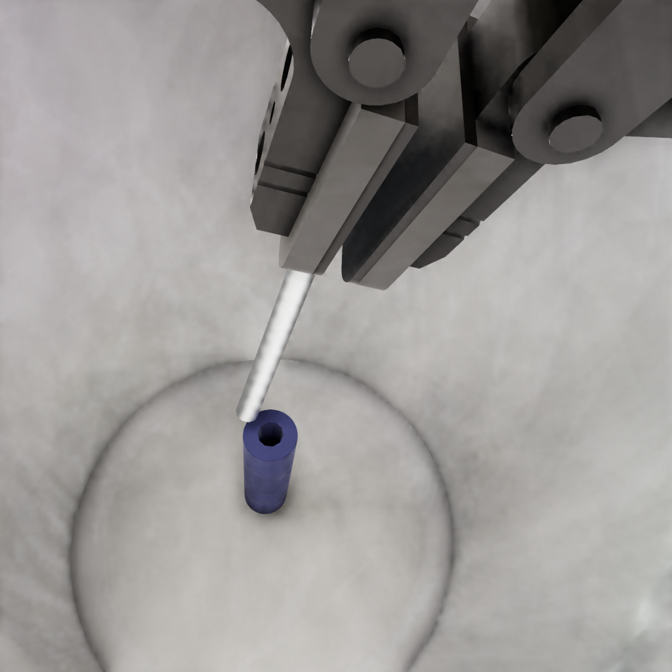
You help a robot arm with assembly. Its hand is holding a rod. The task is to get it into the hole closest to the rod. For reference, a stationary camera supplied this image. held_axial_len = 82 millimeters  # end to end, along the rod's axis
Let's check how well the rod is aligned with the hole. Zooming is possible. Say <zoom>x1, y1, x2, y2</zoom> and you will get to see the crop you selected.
<zoom>180, 320, 330, 470</zoom>
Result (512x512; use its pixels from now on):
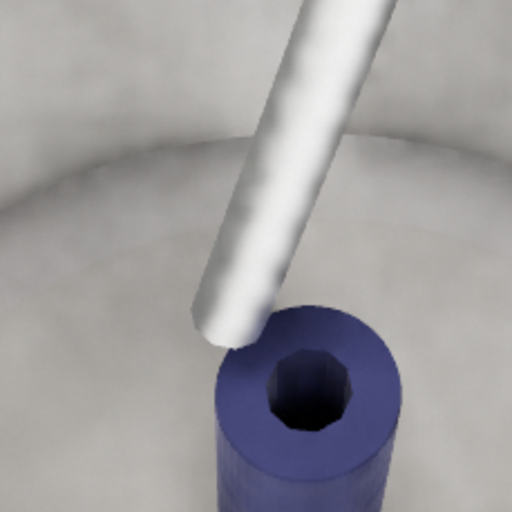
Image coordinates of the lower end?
[228, 317]
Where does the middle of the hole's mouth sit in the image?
[309, 389]
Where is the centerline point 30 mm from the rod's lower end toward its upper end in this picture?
[340, 28]
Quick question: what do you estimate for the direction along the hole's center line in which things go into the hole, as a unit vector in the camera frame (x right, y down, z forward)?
[-0.13, 0.53, 0.84]
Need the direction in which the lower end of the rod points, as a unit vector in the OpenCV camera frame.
[-0.34, 0.71, 0.61]
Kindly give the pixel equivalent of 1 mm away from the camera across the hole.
12.5
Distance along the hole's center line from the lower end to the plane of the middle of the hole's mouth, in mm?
3.0 mm
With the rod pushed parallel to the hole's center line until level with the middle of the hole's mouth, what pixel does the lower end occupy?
[228, 333]
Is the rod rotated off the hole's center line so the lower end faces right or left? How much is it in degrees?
Left, 14°
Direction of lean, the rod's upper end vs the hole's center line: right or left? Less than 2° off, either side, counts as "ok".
Right
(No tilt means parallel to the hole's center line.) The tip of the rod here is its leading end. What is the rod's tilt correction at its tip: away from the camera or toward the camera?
The tip needs 16° away from the camera.
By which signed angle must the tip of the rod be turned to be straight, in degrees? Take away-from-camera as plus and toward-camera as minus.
+16°
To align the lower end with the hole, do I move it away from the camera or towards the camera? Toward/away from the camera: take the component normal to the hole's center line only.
Towards
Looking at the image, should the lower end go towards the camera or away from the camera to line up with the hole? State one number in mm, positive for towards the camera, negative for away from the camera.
4.5
